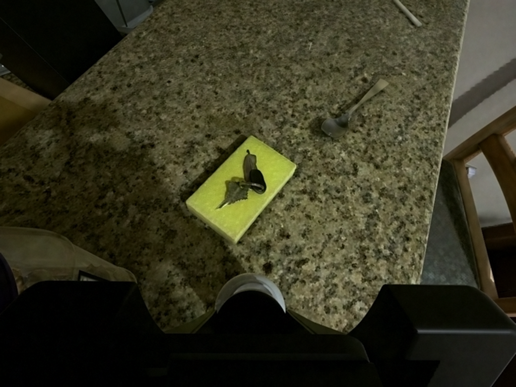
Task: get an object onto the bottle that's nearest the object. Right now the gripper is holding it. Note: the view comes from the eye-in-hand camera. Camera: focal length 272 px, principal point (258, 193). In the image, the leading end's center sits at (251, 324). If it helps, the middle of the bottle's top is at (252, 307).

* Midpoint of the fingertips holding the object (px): (249, 315)
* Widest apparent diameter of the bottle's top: 55 px
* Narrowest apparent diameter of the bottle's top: 50 px
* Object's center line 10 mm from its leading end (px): (251, 329)
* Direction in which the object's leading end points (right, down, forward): [-0.02, 0.24, 0.97]
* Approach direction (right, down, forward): [-0.08, 0.43, 0.90]
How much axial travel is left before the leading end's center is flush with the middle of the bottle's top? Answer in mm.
Hard to tell when looking along the axis: roughly 0 to 17 mm. A look from the side would help.
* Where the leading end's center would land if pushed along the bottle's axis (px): (250, 324)
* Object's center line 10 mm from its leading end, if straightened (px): (252, 324)
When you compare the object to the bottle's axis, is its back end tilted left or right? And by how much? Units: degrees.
4° left
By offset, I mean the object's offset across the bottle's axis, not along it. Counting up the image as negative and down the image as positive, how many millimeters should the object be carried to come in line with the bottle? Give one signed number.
-9.9 mm
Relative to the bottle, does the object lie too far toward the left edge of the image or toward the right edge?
It lies too far toward the left edge.
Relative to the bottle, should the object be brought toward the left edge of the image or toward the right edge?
It should be brought toward the right edge.
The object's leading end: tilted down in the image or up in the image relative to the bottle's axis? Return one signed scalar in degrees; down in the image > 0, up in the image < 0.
-12
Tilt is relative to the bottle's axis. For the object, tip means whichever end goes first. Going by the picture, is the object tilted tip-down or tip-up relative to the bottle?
tip-up
